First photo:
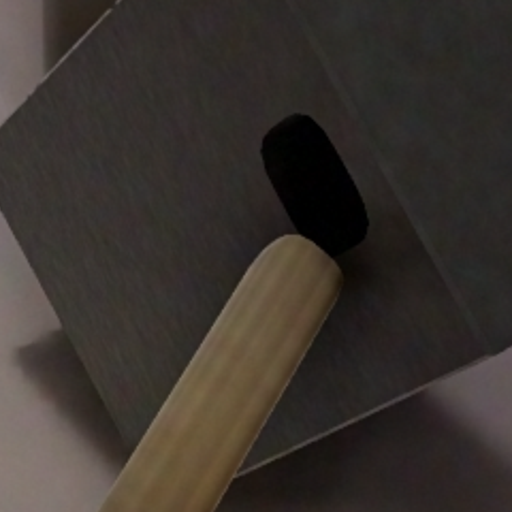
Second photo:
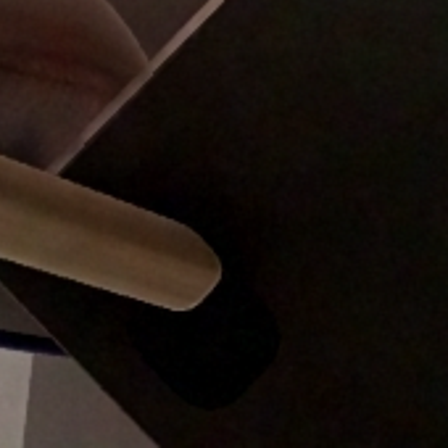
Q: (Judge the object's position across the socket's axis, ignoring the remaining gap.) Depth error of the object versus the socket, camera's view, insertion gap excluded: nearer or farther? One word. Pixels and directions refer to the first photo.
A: farther

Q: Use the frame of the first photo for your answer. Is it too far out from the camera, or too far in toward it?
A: Too far out from the camera, 2.6 mm.

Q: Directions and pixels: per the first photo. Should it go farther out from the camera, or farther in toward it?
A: Farther in toward the camera, 2.6 mm.

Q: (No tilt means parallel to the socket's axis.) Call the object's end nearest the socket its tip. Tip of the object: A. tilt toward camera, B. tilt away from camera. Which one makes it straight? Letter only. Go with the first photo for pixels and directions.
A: A

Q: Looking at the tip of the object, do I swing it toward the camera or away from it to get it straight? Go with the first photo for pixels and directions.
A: Toward

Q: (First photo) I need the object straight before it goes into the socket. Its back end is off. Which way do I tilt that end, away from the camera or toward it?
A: Away from the camera.

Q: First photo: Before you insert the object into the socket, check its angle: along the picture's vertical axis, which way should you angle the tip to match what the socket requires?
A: Down

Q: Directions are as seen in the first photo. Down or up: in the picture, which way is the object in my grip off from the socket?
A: down
